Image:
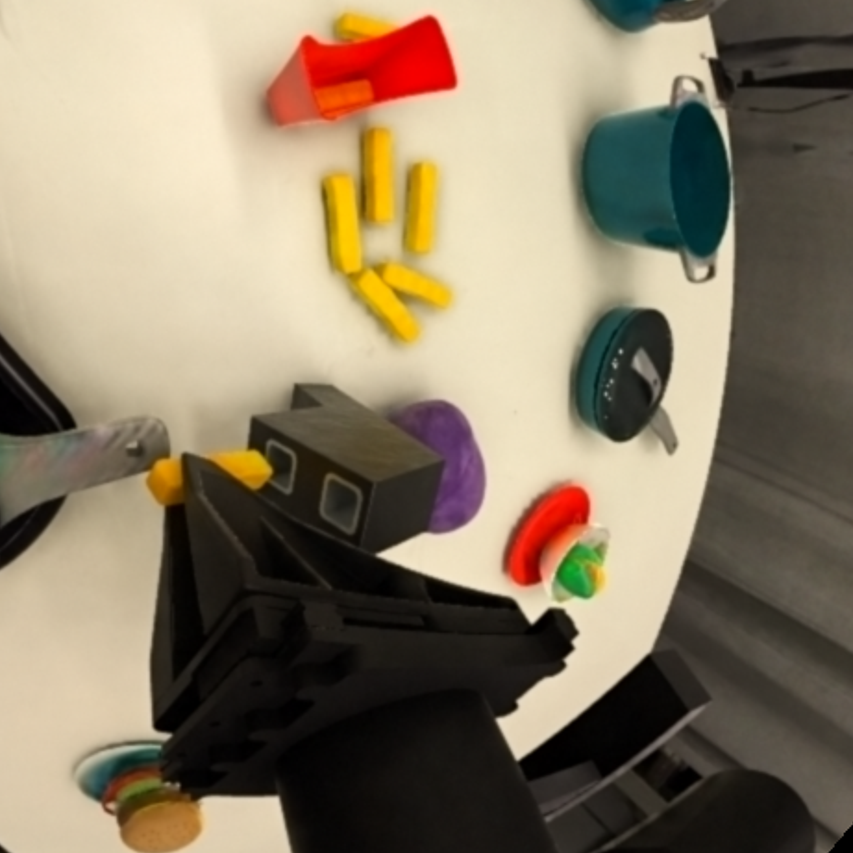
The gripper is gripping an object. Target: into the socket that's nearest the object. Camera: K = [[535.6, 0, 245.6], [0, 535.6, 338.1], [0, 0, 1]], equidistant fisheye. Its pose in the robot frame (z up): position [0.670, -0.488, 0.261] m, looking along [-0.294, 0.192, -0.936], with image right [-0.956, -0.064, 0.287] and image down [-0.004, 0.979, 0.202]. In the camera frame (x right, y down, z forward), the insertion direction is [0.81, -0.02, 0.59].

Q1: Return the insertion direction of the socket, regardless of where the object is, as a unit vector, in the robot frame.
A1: [-0.95, 0.04, -0.32]
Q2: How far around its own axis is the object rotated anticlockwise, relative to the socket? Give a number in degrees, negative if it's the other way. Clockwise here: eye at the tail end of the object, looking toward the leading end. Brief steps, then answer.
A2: Across its leading end, its midline runs from [253, 459] to [269, 479]
Matched to the socket, that would run from [250, 464] to [271, 474]
So it's rolled about 25° clockwise
So: -25
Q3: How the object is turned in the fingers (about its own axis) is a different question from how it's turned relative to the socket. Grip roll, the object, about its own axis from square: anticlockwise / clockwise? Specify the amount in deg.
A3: Clockwise, 5°
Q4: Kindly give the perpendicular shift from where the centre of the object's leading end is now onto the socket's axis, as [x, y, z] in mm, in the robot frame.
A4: [0.1, 0.5, -0.1]
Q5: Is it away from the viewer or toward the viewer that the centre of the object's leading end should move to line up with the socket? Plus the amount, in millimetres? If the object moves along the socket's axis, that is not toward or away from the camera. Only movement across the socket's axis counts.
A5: Away, 0.4 mm
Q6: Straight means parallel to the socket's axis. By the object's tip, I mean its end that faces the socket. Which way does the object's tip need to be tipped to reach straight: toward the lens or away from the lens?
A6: Toward the lens, by 13°.
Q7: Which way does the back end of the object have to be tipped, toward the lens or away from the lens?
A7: Away from the lens
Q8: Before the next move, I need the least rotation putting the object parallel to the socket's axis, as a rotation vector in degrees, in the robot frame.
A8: [-2, 11, 7]
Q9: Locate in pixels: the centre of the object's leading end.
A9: [261, 469]
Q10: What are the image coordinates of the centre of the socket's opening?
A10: [279, 466]
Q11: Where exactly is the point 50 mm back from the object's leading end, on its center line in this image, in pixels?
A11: [163, 483]
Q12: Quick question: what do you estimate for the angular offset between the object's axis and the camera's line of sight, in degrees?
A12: 41°
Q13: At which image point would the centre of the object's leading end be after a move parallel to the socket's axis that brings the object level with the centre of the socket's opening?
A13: [279, 465]
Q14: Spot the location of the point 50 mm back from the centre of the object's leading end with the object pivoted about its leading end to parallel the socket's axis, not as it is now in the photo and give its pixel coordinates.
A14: [146, 490]
